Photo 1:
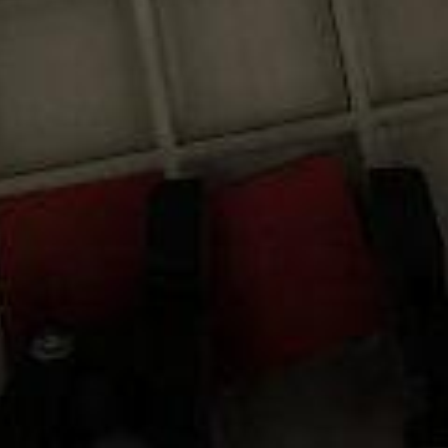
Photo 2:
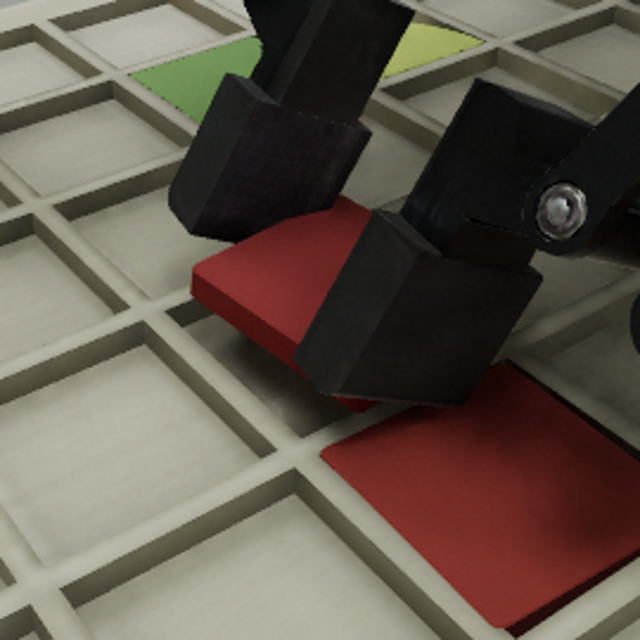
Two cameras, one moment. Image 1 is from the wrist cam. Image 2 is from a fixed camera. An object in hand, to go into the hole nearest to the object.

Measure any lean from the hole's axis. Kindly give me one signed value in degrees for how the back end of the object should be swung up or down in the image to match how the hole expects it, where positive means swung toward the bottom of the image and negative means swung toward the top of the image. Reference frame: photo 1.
-5°
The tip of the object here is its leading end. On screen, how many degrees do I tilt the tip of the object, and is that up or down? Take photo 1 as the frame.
5°, down
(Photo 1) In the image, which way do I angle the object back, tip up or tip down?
Tip down
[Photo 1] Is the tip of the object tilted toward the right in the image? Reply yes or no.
yes
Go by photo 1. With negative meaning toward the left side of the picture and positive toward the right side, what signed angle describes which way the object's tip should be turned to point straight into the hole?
-3°
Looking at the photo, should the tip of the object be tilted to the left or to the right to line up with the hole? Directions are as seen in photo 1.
To the left.
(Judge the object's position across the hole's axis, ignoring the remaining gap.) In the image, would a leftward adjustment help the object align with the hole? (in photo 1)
No
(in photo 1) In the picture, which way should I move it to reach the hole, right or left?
right
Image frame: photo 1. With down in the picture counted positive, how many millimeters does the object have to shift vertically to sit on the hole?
-2 mm
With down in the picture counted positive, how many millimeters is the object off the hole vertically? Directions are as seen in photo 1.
2 mm
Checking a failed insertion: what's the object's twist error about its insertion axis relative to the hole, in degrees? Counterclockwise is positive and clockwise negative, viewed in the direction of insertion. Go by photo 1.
9°
